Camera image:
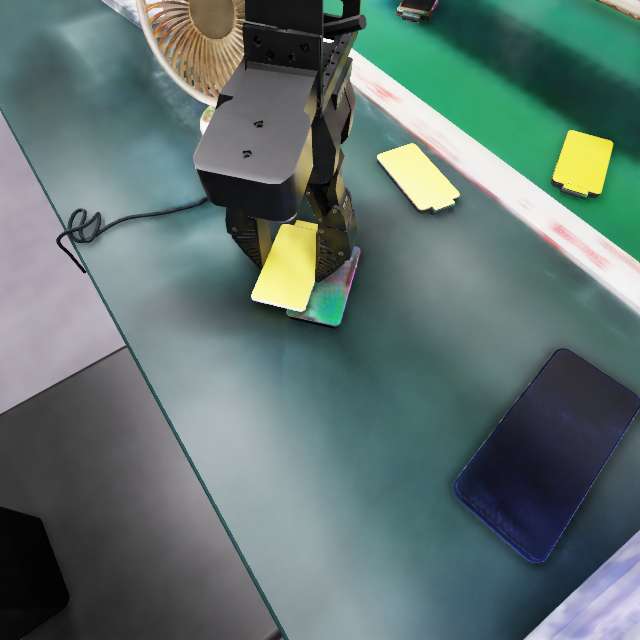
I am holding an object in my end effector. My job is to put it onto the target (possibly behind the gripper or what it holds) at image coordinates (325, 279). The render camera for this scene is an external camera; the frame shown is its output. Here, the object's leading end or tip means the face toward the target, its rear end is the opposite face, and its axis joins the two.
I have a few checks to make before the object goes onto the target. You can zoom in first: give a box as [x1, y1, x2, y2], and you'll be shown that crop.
[170, 170, 400, 400]
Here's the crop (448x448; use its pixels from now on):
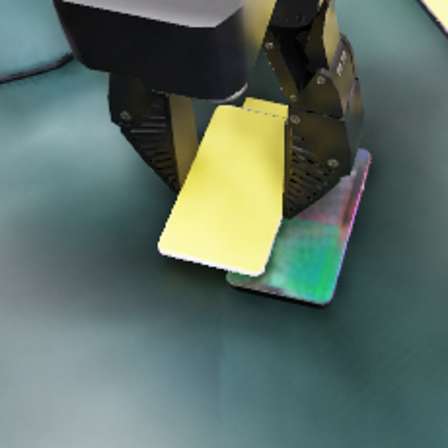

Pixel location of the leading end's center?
(238, 186)

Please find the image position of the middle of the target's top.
(302, 212)

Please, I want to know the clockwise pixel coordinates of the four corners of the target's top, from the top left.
(277, 130), (373, 149), (330, 306), (223, 282)

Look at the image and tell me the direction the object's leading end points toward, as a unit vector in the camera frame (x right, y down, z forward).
[-0.03, 0.52, 0.85]

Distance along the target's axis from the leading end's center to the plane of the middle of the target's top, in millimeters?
5.8 mm

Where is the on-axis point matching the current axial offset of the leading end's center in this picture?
(302, 205)

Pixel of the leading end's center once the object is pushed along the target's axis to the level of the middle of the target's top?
(239, 193)

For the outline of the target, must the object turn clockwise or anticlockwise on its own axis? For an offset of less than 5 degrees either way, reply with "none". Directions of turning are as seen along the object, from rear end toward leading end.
none

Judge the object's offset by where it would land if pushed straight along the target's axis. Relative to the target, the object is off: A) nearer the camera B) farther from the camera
B

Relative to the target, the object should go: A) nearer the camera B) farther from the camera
A

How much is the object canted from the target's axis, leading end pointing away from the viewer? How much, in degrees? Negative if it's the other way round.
0

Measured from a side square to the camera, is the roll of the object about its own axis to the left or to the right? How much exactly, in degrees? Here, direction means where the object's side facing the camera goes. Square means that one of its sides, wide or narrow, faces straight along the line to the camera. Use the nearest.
Left, 19 degrees
